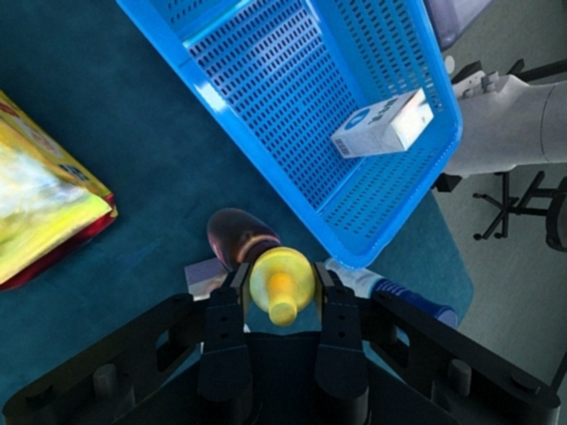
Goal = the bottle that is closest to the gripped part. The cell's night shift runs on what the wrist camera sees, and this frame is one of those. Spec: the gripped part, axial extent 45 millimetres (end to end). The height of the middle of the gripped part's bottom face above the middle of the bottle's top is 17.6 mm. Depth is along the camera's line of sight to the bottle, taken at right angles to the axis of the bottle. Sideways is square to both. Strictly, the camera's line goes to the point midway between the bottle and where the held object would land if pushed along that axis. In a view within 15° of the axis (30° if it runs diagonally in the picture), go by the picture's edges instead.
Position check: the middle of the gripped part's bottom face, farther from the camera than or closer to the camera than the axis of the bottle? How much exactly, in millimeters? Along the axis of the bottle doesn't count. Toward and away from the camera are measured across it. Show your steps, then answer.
Leading end at (282, 276), bottle at (272, 267)
Gap along the axis ≈ 17.6 mm
Pushed straight on, it lands at (271, 267)
Its miss has a component of 0.2 px closer to the camera
Scale that way ≈ 1.17 px/mm
Offset = 0.2 / 1.17 = 0.2 mm
Answer: Closer, 0.2 mm
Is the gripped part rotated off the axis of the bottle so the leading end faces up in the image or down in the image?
Up
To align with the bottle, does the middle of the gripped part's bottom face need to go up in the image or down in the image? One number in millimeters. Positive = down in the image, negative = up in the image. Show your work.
Leading end at (282, 276), bottle at (272, 267)
Gap along the axis ≈ 17.6 mm
Pushed straight on, it lands at (271, 267)
Its miss has a component of 0.4 px down in the image
Scale that way ≈ 1.39 px/mm
Offset = 0.4 / 1.39 = 0.3 mm
Answer: -0.3
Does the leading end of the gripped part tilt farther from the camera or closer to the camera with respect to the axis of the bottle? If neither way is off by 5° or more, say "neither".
Farther
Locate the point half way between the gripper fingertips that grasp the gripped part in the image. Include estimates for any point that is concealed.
(282, 280)
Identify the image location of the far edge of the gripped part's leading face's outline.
(302, 296)
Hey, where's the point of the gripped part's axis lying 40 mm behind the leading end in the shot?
(282, 309)
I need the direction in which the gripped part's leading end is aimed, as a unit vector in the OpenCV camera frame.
[-0.01, -0.14, 0.99]
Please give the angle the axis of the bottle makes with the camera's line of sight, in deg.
31°
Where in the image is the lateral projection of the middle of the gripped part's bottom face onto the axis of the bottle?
(282, 275)
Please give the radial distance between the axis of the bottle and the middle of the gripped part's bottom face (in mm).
0.3 mm
